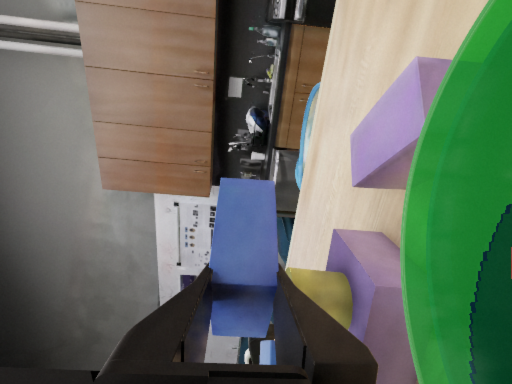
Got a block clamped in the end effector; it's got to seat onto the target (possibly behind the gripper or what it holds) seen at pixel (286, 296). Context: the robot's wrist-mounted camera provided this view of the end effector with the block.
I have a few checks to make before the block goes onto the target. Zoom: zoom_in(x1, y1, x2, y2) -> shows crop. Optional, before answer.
zoom_in(100, 124, 360, 384)
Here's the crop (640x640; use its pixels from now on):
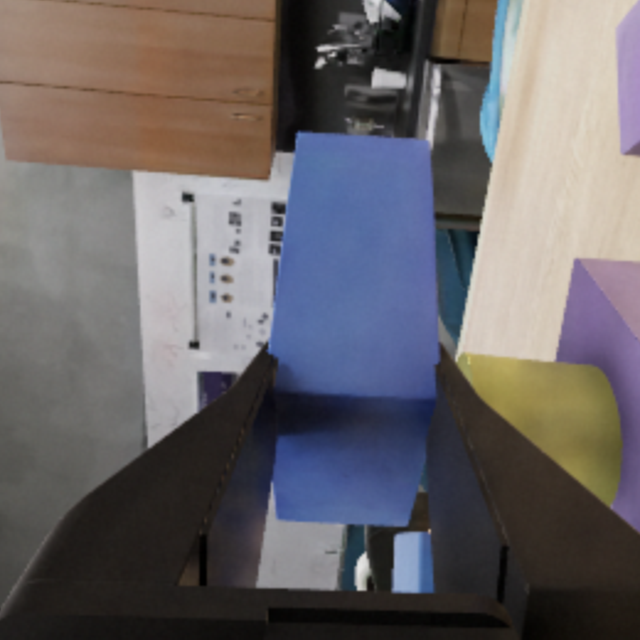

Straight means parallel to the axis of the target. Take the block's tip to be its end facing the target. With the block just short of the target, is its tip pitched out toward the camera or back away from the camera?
Out toward the camera

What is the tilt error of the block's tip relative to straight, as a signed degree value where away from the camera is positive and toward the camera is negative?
-2°

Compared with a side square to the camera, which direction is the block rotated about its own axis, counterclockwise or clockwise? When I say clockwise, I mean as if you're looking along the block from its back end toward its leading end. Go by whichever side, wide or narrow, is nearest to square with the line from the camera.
Counterclockwise

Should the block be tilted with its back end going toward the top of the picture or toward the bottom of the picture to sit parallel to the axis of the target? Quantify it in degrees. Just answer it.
Up, 1°
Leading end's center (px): (419, 333)
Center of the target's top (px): (459, 424)
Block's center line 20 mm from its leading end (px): (346, 330)
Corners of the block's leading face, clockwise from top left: (430, 136), (444, 401), (408, 530), (405, 294)
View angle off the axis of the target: 79°
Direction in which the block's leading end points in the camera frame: [1.00, 0.06, 0.04]
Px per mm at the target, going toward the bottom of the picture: 3.9
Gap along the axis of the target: 12.5 mm
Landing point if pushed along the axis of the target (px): (464, 336)
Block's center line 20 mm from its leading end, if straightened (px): (346, 329)
